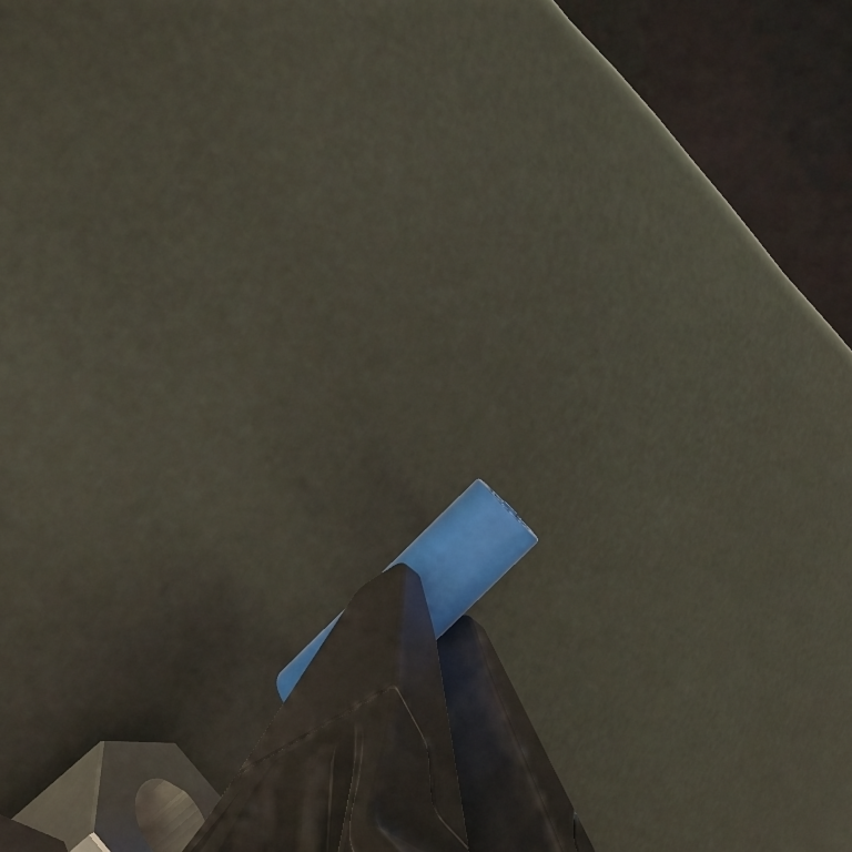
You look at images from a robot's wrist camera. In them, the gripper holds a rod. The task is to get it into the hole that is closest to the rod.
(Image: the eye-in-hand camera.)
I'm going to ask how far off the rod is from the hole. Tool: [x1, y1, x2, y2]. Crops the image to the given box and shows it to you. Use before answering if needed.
[10, 332, 530, 852]
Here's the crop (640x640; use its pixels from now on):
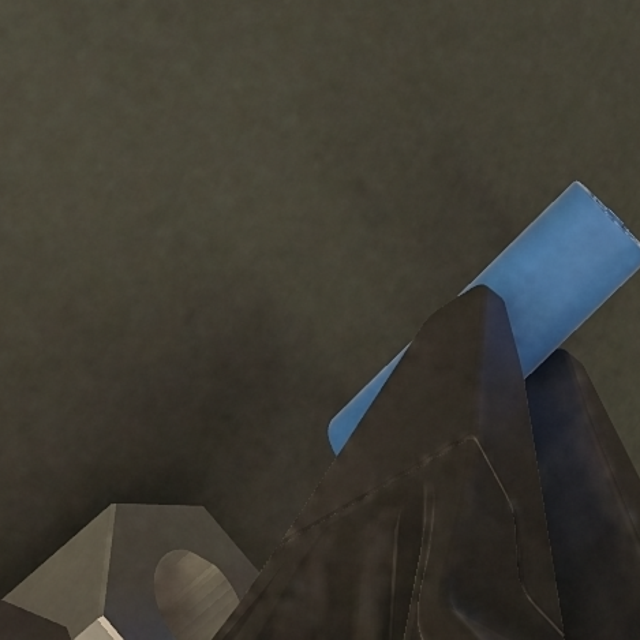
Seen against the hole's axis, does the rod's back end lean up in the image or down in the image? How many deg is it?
Up, 4°
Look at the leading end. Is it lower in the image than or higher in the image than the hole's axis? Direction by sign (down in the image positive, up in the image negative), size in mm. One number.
-0.5
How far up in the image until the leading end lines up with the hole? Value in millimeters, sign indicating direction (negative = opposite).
-0.5
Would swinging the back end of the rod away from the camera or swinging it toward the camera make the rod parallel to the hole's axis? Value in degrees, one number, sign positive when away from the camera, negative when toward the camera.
+1
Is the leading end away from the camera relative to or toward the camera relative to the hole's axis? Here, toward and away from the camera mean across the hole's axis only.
Away
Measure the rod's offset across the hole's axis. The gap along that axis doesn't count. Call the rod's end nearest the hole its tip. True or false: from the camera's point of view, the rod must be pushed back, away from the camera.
False
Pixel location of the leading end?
(360, 464)
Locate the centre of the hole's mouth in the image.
(202, 605)
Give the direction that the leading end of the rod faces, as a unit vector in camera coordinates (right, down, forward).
[-0.71, 0.70, 0.06]
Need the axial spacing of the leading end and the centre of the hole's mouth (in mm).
25.0 mm
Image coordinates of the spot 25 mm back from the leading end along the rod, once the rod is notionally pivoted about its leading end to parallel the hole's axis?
(492, 351)
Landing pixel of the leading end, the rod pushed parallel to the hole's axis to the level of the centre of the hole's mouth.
(231, 575)
